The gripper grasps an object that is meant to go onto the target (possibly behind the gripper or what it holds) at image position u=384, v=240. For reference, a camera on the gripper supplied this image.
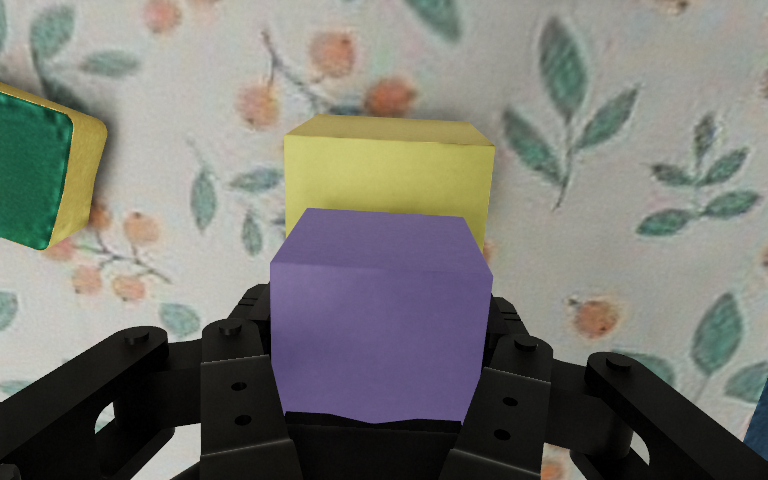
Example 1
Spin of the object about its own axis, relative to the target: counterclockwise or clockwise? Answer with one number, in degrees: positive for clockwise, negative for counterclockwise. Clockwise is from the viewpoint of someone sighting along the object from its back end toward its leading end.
0.5
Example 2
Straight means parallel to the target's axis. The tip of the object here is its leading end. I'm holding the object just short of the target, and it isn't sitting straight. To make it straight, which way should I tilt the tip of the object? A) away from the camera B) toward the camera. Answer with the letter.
B
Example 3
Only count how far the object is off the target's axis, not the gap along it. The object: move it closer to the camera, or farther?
Closer
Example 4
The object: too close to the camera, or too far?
Too far
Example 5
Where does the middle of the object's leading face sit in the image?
(380, 284)
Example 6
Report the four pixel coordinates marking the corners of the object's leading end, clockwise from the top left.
(306, 207), (464, 216), (448, 355), (305, 347)
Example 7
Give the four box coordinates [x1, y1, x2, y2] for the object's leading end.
[305, 207, 464, 355]
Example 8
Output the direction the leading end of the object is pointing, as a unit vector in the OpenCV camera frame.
[0.02, -0.31, 0.95]
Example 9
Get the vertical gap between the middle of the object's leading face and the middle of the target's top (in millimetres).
14.2
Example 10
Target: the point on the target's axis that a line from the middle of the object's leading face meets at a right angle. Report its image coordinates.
(382, 254)
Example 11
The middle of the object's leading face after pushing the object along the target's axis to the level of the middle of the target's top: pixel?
(382, 268)
